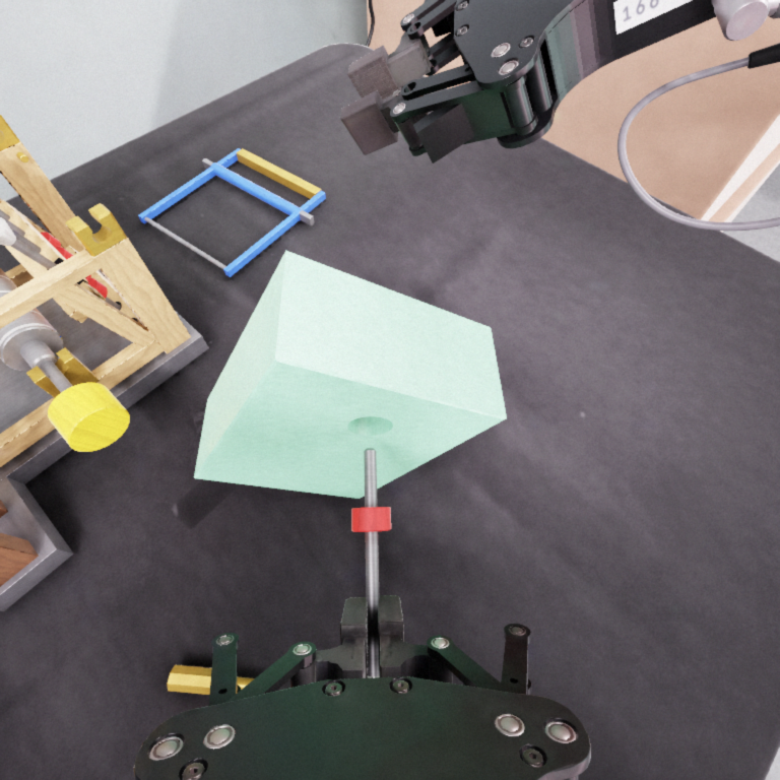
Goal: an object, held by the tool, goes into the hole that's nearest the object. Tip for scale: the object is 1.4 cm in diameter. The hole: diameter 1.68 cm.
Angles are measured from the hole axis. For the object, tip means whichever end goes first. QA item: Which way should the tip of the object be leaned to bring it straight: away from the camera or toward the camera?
The tip should be leaned 14° away from the camera.
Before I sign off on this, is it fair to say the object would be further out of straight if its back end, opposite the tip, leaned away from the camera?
Yes
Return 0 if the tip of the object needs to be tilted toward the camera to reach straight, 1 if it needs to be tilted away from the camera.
1
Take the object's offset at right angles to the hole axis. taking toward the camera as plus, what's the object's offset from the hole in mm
-2.7 mm
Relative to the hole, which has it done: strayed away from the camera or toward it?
away
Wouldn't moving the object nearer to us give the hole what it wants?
Yes
